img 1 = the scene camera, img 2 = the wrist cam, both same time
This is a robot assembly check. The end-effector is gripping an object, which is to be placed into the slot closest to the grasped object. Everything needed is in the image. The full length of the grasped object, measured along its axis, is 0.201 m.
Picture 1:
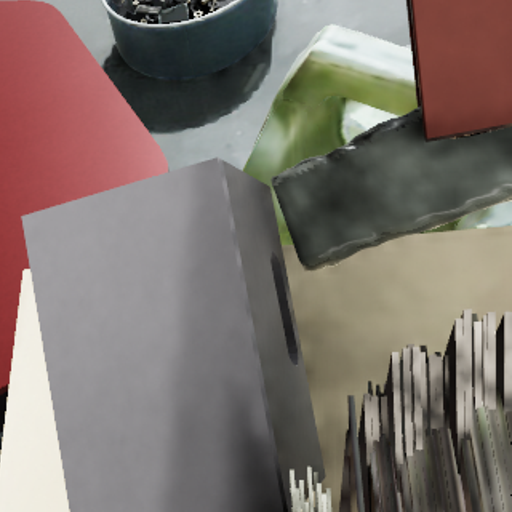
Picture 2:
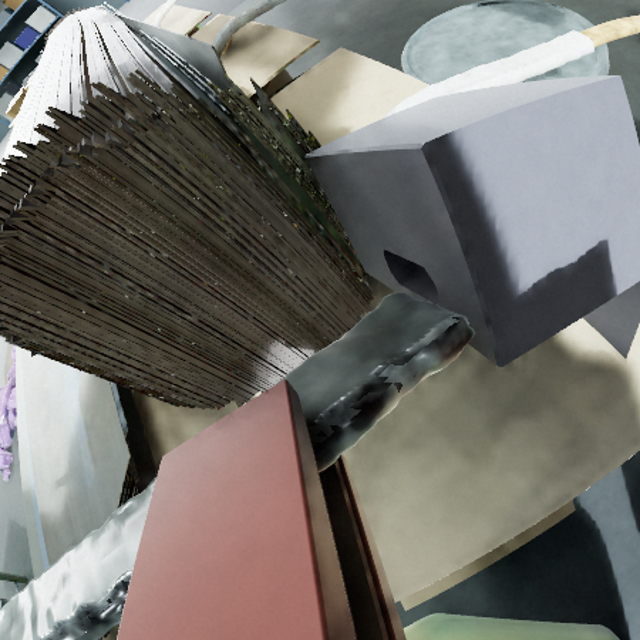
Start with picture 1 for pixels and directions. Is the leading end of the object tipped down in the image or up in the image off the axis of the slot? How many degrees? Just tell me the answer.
9 degrees down
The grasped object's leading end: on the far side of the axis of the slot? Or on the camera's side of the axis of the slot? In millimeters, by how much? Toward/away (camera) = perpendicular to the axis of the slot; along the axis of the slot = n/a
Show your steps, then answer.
Picture 1: leading end at (286, 225), slot at (284, 308)
Picture 2: leading end at (437, 311), slot at (410, 276)
Let g be the gap along the axis, d the offset away from picture 1's camera, and s the offset downward in picture 1
s ≈ -16.7 mm
In picture 1 it looks 3.3 mm out along the axis: 0.98 g + 0.2 d + 0.01 s = 3.3
In picture 2 it looks 7.3 mm across the axis (down is positive): 0.94 d - 0.33 s = 7.3
Solving: g = 3.1 mm, d = 1.9 mm
Answer: 1.9 mm to the far side
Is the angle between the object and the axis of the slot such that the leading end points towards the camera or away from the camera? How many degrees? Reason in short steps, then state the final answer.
If it were straight, the object would be seen about 80° from end-on
It's seen about 85° from end-on
Its tail end leans 85 - 80 = 5° away from the camera, so its leading end points towards the camera
Answer: 5 degrees towards
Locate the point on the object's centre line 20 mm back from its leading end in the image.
(388, 185)
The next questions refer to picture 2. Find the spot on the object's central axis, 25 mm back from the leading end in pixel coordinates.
(322, 400)
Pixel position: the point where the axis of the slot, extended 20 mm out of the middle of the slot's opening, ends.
(325, 323)
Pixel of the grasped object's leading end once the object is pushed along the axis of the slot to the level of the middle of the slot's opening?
(452, 302)
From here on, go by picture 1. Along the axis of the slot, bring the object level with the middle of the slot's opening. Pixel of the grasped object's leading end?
(270, 229)
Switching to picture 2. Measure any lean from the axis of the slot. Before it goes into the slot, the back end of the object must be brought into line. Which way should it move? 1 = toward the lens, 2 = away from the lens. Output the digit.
2
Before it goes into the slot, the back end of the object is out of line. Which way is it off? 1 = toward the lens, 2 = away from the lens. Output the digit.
1
